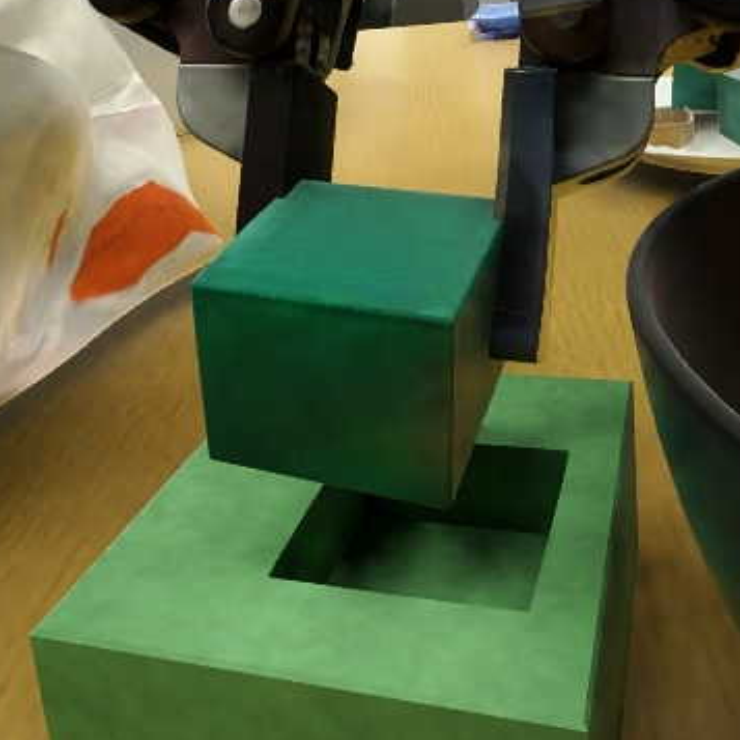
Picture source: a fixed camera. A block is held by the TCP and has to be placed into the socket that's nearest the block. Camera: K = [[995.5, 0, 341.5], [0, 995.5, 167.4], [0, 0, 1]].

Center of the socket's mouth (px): (429, 508)
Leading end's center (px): (368, 405)
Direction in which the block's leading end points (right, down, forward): [0.02, 0.94, 0.35]
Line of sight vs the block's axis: 56°
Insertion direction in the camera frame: [0.10, 0.97, 0.23]
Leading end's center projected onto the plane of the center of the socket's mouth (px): (379, 519)
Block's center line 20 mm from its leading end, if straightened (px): (354, 261)
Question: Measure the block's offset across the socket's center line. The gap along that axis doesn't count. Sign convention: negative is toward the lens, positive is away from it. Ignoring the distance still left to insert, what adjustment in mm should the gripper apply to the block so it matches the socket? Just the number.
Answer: 1.6
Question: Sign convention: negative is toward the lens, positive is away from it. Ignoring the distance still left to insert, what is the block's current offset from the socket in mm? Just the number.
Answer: -1.6
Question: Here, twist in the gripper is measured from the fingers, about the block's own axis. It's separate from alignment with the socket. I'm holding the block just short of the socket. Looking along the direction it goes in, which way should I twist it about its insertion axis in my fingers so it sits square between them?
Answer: Counterclockwise
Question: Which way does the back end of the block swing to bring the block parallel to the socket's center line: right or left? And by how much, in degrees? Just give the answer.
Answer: Left, 4°
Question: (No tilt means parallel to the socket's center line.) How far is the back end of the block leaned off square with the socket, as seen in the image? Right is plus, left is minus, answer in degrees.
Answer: 4°
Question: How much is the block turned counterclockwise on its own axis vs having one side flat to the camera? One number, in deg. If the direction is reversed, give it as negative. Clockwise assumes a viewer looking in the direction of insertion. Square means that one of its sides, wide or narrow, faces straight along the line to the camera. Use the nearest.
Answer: -18
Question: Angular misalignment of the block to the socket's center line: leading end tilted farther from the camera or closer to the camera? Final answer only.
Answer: Farther
